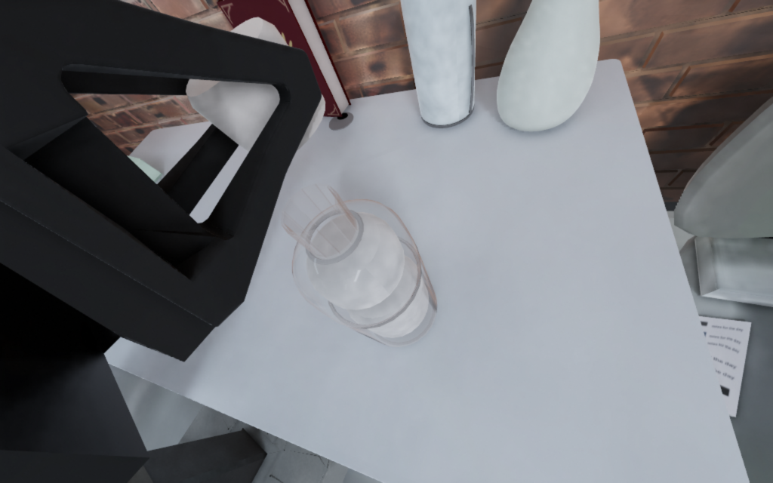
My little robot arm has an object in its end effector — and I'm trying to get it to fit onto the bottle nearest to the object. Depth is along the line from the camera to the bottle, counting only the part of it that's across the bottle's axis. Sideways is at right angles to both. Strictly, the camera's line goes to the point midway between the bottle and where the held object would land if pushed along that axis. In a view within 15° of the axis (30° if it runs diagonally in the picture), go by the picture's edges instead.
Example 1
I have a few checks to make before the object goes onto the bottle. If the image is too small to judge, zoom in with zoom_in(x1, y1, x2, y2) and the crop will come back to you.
zoom_in(210, 50, 430, 270)
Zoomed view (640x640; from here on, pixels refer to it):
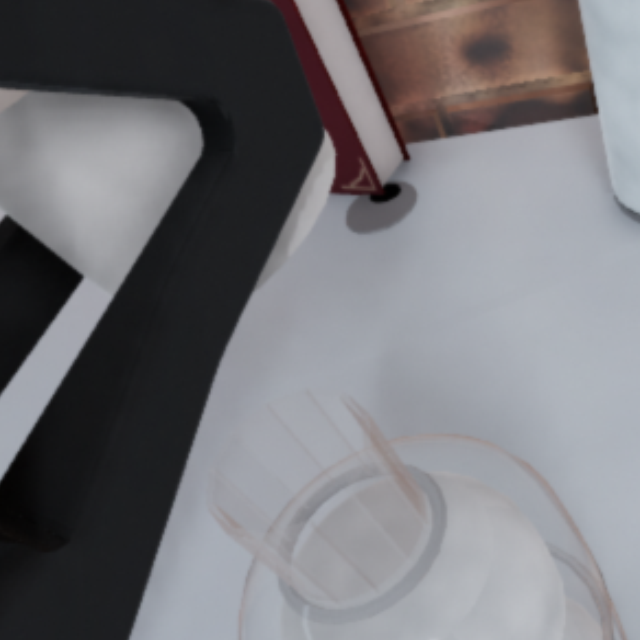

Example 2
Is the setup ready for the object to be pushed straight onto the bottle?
Not yet. Tilt the object's upper end 9 degrees right, pivoting on its bottom. Shift the object 16.1 mm left and 9.4 mm closer to the camera. Then slide it straight on.
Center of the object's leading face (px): (228, 222)
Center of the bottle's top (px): (287, 459)
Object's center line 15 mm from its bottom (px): (141, 132)
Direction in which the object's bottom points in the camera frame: [0.40, 0.37, 0.84]
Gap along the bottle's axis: 32.8 mm
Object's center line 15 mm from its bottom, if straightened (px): (156, 120)
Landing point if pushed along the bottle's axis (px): (338, 377)
